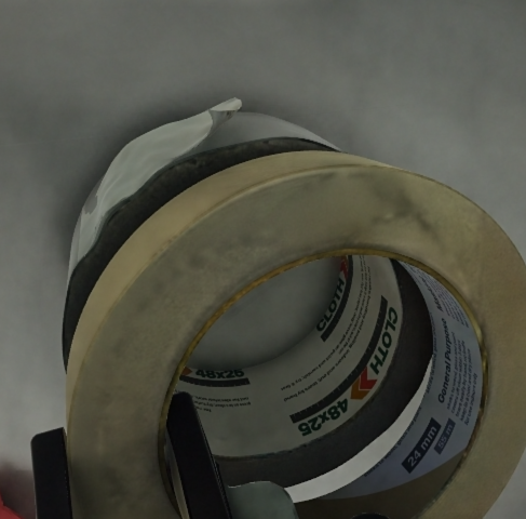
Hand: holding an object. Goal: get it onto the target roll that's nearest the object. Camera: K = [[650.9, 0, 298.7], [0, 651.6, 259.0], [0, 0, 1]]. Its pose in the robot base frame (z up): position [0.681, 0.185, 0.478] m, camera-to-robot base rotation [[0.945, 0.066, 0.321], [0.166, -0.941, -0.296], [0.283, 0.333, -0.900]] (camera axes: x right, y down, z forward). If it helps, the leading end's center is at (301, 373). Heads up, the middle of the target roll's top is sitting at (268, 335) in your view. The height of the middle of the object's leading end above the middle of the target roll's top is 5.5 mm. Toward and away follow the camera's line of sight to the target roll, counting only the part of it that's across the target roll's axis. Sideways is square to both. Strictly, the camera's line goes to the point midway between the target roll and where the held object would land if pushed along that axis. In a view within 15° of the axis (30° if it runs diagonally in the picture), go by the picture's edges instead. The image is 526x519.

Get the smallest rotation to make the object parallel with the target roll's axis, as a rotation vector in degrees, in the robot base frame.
[4, -3, 0]
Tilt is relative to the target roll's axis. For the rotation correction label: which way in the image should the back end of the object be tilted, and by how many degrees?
Left, 5.0°
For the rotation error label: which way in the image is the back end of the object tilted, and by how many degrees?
Right, 5.0°
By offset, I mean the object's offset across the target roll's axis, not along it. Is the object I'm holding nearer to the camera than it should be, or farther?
It's farther than it should be.
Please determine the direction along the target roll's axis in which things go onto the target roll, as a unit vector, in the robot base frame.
[0.00, 0.00, -1.00]
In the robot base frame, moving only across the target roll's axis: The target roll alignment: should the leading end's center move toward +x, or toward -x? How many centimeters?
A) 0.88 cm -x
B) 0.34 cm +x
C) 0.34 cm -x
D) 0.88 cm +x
A
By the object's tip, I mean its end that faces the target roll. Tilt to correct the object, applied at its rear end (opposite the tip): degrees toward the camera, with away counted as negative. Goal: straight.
-1.6°
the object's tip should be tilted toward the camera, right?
yes
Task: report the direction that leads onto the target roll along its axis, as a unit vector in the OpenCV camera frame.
[-0.28, -0.33, 0.90]
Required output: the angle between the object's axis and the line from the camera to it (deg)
33.0 degrees
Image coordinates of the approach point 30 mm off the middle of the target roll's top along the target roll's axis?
(301, 394)
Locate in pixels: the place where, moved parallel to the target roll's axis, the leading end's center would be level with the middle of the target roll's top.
(295, 363)
